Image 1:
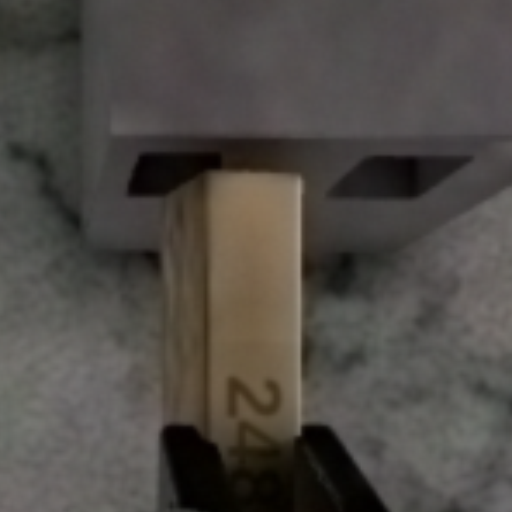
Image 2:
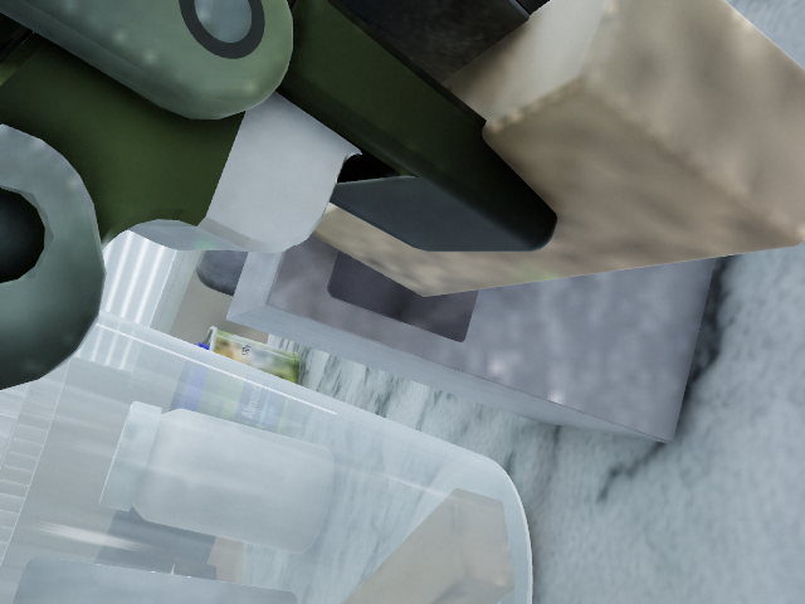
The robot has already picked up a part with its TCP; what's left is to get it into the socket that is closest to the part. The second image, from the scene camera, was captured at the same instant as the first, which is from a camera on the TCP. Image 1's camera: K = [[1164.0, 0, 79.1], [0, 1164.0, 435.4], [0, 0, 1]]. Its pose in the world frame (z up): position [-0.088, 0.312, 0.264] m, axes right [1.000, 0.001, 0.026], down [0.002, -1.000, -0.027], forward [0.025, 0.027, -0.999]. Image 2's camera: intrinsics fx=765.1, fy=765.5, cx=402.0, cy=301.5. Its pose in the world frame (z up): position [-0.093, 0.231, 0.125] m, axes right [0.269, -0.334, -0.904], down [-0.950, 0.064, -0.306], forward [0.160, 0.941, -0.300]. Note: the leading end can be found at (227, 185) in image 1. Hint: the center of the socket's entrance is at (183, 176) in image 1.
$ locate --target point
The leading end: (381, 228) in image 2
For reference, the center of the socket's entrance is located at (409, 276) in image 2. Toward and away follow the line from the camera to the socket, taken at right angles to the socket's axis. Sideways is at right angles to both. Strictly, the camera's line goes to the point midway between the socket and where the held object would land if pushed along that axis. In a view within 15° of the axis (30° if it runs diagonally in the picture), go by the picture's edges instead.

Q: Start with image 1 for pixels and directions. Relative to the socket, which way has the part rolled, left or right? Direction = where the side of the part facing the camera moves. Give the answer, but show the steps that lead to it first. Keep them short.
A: Across its leading end, its midline runs from (180, 183) to (272, 187)
Matched to the socket, that would run from (179, 184) to (274, 186)
So it's rolled about 8° right
So: Right
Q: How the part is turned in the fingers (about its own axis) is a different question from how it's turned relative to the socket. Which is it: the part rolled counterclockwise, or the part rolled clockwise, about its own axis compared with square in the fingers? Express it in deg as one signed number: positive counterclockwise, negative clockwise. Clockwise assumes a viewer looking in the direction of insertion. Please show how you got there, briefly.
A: Across its leading end, its midline runs from (180, 183) to (272, 187)
Square in the fingers, that would run from (179, 184) to (274, 186)
So it's rolled about 7° clockwise
So: -7
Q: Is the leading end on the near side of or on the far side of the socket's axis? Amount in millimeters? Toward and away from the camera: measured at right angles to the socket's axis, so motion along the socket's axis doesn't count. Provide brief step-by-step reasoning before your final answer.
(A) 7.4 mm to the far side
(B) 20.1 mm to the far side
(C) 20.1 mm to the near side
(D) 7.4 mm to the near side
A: Image 1: leading end at (227, 185), socket at (183, 176)
Image 2: leading end at (381, 228), socket at (409, 276)
Let g be the gap along the axis, d the offset away from image 1's camera, and s the offset to the right in image 1
s ≈ 6.6 mm
In image 1 it looks 1.4 mm out along the axis: 0.97 g + 0.24 d = 1.4
In image 2 it looks -2.4 mm out along the axis: 0.36 g + 0.84 d + 0.4 s = -2.4
Solving: g = 3.3 mm, d = -7.4 mm
So: D
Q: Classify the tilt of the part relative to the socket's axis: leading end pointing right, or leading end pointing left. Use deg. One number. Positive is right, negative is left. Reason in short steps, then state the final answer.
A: Leading end at (227, 185)
30 mm back along its center line: (224, 388)
If it were straight, that would be at (227, 387)
The difference has a component of 2.9 px left
At about 6.79 px/mm, that's 2.9 / 6.79 = 0.4 mm
Its rear end leans asin(0.4 / 30) = 1° that way, so its leading end points right
So: 1
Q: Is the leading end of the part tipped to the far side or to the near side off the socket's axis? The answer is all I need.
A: Near side
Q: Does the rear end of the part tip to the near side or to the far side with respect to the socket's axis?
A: Far side
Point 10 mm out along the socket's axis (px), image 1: (183, 240)
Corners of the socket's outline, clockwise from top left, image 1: (139, 152), (252, 153), (220, 197), (124, 196)
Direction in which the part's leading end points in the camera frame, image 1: [0.01, -1.00, -0.04]
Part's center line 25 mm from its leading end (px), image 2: (447, 205)
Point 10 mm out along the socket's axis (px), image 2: (430, 270)
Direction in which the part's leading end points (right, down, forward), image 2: [-0.40, 0.04, 0.92]
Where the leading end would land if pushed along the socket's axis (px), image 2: (375, 231)
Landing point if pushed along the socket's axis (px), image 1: (226, 163)
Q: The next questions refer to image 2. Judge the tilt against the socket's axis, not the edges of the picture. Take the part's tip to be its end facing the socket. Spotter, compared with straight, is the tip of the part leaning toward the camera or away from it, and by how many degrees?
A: Toward the camera, 3°
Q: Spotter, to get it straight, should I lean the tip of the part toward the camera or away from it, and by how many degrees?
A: Away from the camera, 3°
